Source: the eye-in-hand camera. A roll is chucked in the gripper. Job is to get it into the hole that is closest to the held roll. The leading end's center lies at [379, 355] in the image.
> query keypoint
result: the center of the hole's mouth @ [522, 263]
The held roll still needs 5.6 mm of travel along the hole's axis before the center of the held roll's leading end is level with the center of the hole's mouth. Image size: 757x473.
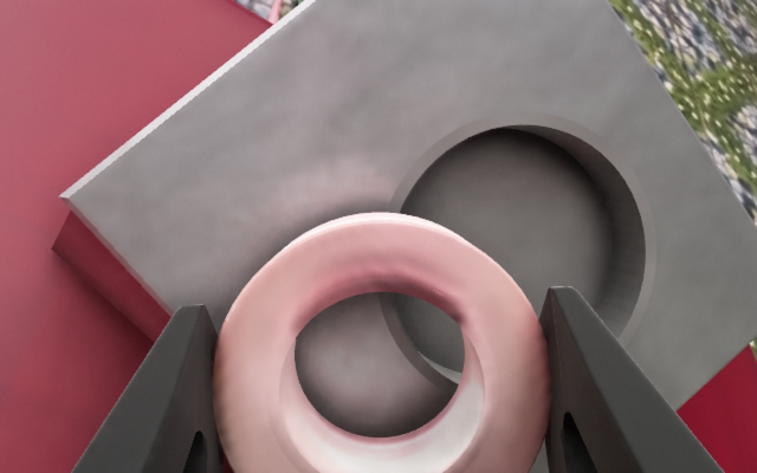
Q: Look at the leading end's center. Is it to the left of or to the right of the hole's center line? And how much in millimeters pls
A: Left, 25.6 mm
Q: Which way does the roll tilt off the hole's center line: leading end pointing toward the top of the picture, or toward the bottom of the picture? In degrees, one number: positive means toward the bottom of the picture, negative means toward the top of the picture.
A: 1
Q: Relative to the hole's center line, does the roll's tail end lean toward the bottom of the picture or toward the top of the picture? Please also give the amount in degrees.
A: Up, 1°
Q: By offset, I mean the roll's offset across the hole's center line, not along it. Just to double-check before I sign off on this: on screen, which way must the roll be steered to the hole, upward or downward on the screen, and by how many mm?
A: Upward, 12.9 mm
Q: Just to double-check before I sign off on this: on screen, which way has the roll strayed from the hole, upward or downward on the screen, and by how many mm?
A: Downward, 12.9 mm
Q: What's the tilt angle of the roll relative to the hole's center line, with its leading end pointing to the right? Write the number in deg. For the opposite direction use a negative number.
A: 11
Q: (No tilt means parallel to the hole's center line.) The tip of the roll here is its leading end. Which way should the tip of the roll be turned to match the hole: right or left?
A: Left
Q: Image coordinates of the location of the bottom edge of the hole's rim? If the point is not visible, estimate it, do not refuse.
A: [519, 395]
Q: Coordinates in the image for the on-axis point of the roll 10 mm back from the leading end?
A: [381, 374]
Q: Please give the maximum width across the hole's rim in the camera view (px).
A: 273 px
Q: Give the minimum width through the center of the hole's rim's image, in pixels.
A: 252 px
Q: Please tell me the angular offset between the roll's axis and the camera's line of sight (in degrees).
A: 15°
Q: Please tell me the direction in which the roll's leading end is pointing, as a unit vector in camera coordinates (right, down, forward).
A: [-0.01, -0.09, 1.00]
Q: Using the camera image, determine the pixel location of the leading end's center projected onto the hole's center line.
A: [536, 268]
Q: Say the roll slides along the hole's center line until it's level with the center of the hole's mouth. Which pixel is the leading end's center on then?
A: [372, 345]
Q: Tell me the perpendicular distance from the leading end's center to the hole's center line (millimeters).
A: 28.7 mm
